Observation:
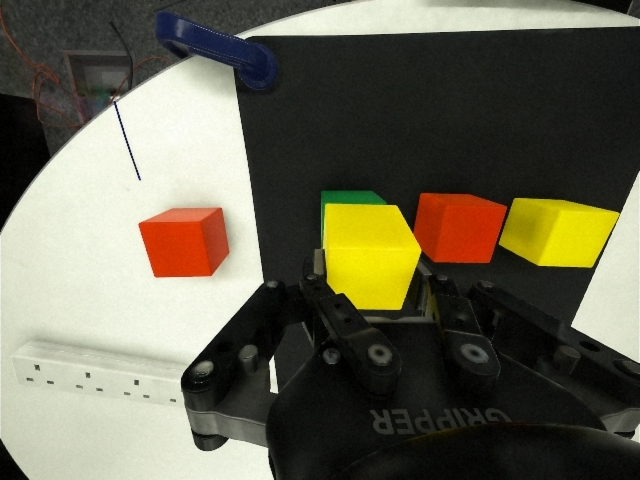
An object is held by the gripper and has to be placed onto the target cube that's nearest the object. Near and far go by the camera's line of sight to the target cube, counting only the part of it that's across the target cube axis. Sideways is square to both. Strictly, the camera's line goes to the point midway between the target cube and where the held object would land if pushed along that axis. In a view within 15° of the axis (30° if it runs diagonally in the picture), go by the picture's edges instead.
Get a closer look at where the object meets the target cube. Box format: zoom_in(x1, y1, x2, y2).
zoom_in(270, 160, 430, 320)
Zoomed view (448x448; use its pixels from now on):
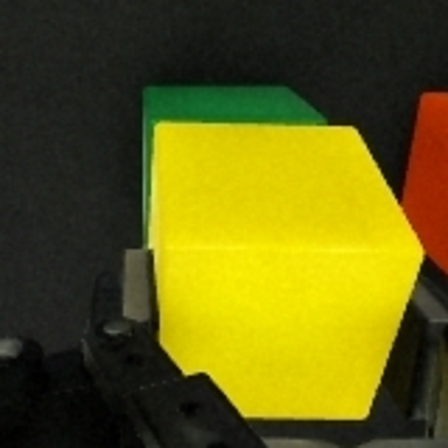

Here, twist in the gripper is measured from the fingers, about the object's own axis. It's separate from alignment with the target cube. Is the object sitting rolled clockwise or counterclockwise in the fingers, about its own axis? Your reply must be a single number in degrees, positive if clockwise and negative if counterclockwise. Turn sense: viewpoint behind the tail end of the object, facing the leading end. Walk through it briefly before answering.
Across its leading end, its midline runs from (150, 204) to (336, 207)
Square in the fingers, that would run from (150, 205) to (337, 205)
So it's rolled about 1° clockwise
=> +1

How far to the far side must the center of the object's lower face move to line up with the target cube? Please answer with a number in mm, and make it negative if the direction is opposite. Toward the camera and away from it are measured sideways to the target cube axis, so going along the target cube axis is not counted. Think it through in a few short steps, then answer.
Leading end at (243, 205), target cube at (233, 203)
Gap along the axis ≈ 13.6 mm
Pushed straight on, it lands at (235, 189)
Its miss has a component of 12.4 px to the near side
Scale that way ≈ 3.28 px/mm
Offset = 12.4 / 3.28 = 3.8 mm
=> +3.8

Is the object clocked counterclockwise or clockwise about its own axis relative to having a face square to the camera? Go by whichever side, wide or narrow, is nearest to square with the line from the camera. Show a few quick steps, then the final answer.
Across its leading end, its midline runs from (150, 204) to (336, 207)
Square to the camera, that would run from (153, 227) to (338, 183)
So it's rolled about 18° clockwise
=> clockwise

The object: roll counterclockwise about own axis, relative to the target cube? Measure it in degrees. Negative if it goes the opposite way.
-1

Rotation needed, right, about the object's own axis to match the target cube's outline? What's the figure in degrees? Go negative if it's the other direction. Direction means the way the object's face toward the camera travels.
-1

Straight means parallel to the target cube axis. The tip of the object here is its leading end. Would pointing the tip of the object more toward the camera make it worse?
Yes

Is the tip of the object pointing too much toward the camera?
Yes

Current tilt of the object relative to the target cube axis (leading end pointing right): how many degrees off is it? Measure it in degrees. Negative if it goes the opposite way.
+7

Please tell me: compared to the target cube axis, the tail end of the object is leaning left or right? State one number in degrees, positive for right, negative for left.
-7
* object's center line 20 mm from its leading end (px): (255, 253)
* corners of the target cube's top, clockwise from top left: (146, 118), (329, 117), (311, 281), (146, 282)
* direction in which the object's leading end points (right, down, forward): [-0.01, -0.59, 0.81]
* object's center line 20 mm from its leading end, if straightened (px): (257, 235)
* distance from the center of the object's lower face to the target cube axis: 4.4 mm
